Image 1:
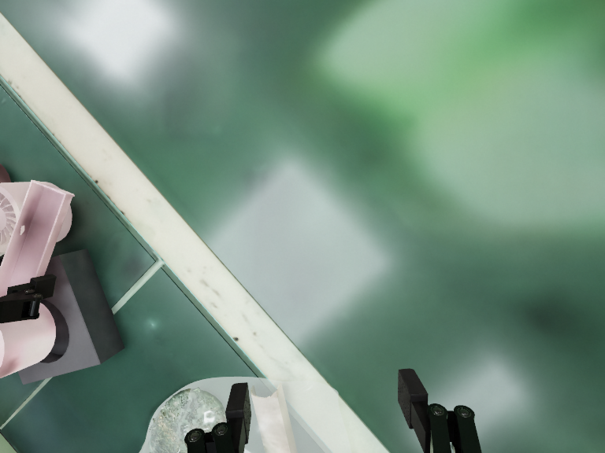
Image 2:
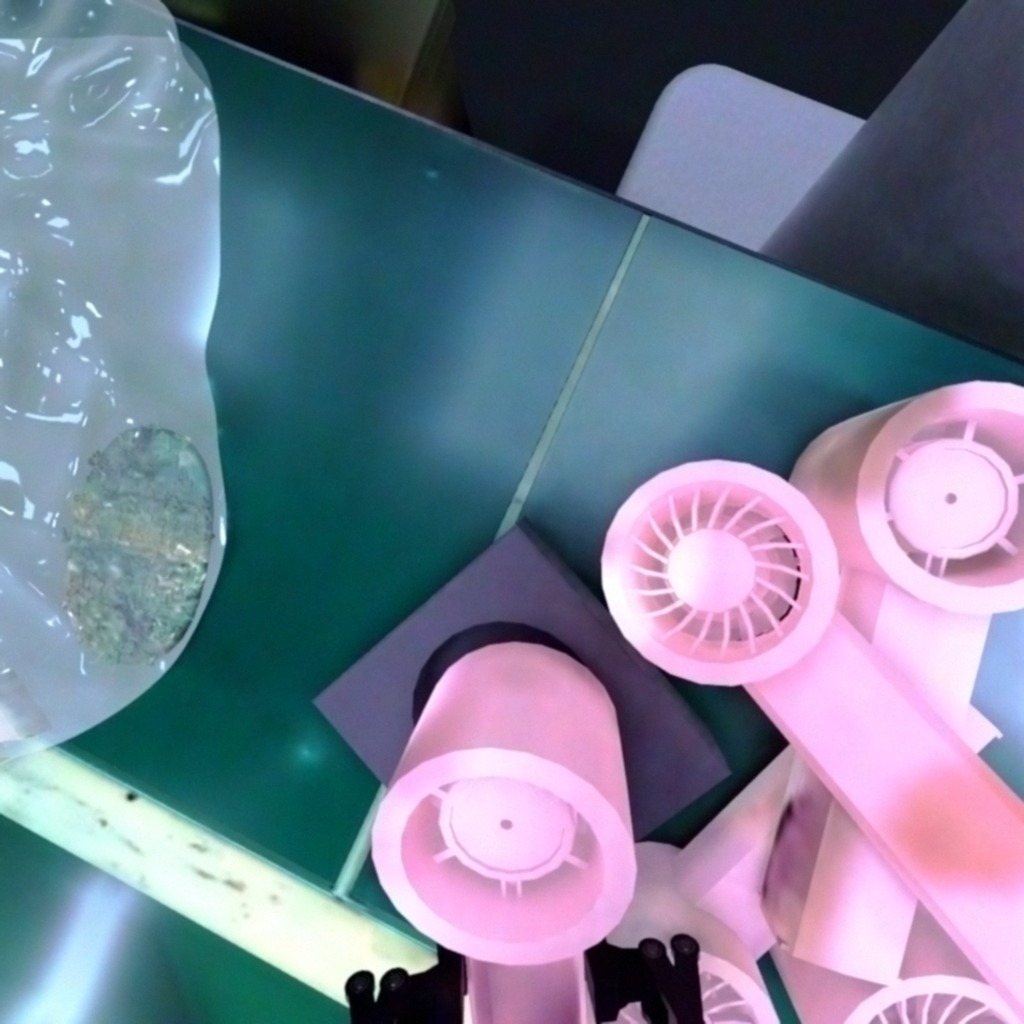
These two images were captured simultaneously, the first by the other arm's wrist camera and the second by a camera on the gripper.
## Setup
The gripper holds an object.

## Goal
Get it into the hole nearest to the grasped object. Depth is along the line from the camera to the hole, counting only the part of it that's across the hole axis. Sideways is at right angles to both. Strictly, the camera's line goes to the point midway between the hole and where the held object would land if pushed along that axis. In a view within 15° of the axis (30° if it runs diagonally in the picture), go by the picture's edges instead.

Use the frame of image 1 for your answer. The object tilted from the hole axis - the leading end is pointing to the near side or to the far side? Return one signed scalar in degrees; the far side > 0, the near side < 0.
7

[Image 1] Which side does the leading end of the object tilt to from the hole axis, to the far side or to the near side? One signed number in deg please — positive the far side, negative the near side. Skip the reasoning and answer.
7

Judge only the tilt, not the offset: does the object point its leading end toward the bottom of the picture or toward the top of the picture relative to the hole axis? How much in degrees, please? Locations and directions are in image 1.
7° down

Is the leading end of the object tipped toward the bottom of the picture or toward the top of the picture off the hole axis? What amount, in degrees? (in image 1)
7° down

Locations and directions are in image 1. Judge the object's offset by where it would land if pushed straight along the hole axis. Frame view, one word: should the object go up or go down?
down

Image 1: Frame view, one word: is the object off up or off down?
up

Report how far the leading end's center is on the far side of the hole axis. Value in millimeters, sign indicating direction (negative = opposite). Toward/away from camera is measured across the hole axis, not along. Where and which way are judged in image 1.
4
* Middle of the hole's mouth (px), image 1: [40, 330]
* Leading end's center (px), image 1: [26, 331]
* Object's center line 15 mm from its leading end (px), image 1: [10, 336]
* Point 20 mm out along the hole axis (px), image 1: [19, 340]
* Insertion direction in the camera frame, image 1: [0.20, -0.13, 0.97]
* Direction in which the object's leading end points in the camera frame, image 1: [0.13, 0.03, 0.99]
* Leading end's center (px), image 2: [521, 728]
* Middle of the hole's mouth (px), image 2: [505, 715]
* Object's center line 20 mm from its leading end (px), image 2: [514, 774]
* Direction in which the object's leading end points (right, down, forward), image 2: [0.12, -0.25, 0.96]
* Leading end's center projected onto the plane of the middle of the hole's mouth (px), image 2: [523, 716]
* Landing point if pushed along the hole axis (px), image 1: [34, 327]

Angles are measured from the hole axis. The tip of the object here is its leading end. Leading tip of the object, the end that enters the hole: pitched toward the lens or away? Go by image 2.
Toward the lens

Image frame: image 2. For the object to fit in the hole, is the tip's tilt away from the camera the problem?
No
